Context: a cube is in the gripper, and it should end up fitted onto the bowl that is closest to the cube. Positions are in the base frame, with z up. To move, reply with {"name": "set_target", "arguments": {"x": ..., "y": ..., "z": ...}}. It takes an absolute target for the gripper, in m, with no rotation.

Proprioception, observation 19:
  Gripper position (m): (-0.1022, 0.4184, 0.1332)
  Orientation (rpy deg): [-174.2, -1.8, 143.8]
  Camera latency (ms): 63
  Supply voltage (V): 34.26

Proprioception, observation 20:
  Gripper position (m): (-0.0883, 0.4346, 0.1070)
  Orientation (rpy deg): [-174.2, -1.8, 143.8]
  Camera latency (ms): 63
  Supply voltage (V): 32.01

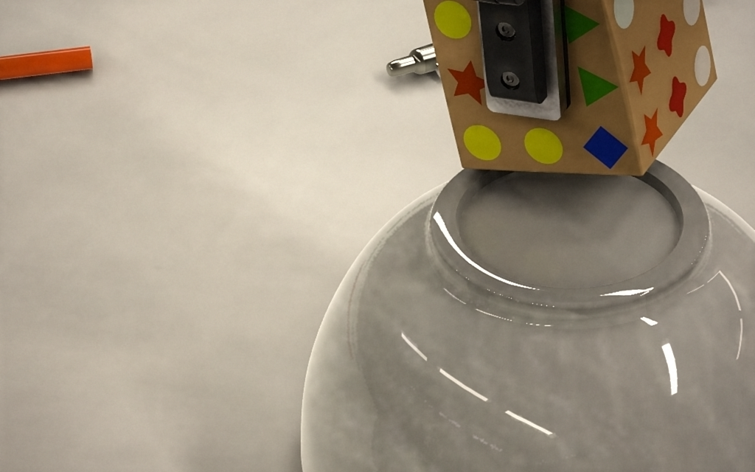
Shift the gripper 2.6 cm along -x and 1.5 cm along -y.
{"name": "set_target", "arguments": {"x": -0.1143, "y": 0.4196, "z": 0.1070}}
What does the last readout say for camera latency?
63 ms
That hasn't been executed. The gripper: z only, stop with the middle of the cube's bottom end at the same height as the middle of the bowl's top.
{"name": "set_target", "arguments": {"x": -0.0883, "y": 0.4346, "z": 0.0966}}
